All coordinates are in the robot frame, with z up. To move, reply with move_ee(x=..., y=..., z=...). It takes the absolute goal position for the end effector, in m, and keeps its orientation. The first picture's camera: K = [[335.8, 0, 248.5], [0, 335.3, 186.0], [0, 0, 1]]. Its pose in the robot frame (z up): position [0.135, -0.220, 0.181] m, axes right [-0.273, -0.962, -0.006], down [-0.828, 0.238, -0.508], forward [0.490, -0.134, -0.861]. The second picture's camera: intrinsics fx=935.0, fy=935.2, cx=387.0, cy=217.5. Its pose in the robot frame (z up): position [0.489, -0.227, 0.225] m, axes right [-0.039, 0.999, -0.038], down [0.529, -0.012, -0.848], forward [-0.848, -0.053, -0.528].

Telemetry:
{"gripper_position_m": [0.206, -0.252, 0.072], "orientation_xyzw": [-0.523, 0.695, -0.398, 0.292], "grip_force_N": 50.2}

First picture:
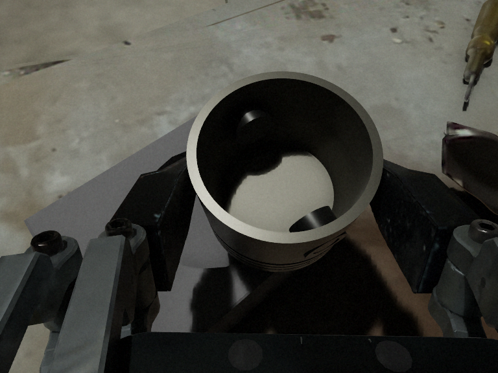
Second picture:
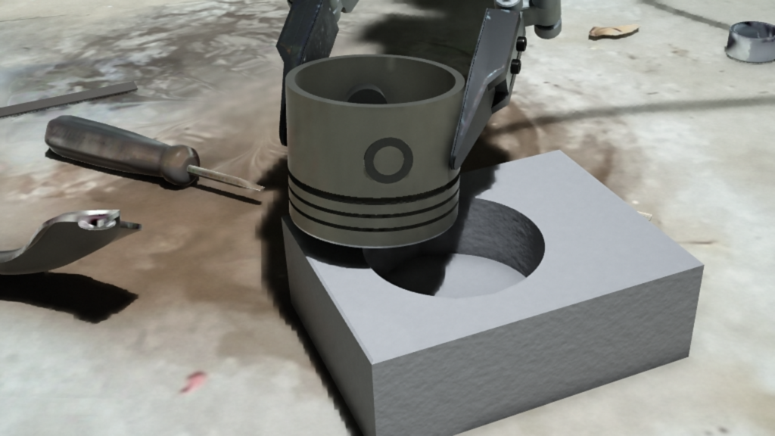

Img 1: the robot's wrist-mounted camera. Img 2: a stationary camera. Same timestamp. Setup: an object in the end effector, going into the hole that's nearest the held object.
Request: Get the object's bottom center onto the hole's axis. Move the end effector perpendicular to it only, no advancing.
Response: move_ee(x=0.219, y=-0.223, z=0.072)
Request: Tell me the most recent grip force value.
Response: 50.2 N
